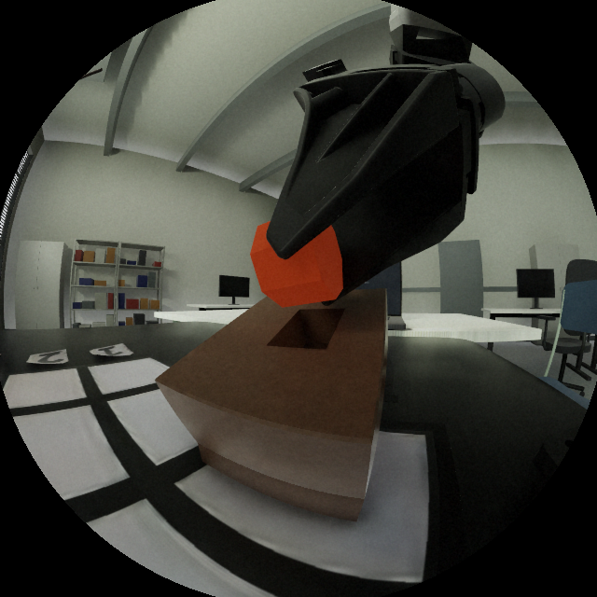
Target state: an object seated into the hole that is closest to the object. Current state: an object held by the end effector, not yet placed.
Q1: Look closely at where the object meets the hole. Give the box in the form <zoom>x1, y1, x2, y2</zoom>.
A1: <zoom>220, 200, 390, 370</zoom>
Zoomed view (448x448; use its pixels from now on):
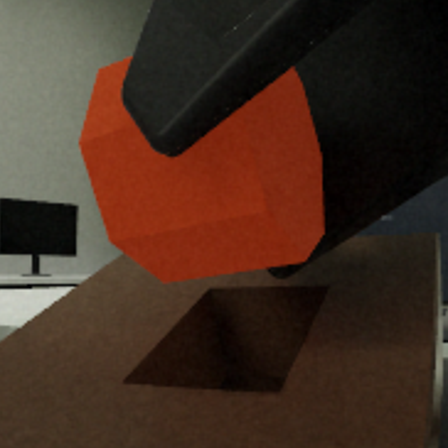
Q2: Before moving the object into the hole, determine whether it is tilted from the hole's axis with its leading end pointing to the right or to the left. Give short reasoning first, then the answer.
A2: Leading end at (246,257)
10 mm back along its center line: (226,186)
If it were straight, that would be at (233,185)
The difference has a component of 7.1 px to the left
At about 7.72 px/mm, that's 7.1 / 7.72 = 0.9 mm
Its rear end leans asin(0.9 / 10) = 5° that way, so its leading end points to the right
So: right
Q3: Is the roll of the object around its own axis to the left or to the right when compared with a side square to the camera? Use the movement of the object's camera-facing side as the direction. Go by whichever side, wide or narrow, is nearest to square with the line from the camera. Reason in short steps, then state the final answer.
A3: Across its leading end, its midline runs from (182,267) to (317,246)
Square to the camera, that would run from (175,276) to (317,237)
So it's rolled about 23° to the left
So: left
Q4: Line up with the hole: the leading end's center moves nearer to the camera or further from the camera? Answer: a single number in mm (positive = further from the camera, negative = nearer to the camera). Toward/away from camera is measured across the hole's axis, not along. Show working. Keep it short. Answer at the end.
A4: Leading end at (246,257), hole at (237,329)
Gap along the axis ≈ 10.5 mm
Pushed straight in, it lands at (258,327)
Its miss has a component of 0.9 px nearer to the camera
Scale that way ≈ 3.08 px/mm
Offset = 0.9 / 3.08 = 0.3 mm
So: 0.3
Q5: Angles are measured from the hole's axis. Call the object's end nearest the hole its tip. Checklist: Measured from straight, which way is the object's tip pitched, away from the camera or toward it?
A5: The tip is pitched 4° toward the camera.
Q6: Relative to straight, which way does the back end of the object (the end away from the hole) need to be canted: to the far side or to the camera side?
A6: Camera side
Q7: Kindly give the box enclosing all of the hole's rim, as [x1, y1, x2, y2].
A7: [121, 285, 330, 393]
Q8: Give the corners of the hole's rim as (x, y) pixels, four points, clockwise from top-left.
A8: (209,287), (330,285), (279,393), (121,382)
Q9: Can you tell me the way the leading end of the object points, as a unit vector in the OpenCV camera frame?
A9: [0.27, 0.93, 0.24]
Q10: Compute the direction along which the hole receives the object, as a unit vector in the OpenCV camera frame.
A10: [0.18, 0.93, 0.31]
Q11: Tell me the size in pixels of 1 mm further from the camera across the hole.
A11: 3.1
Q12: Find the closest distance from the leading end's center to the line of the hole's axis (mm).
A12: 3.0 mm
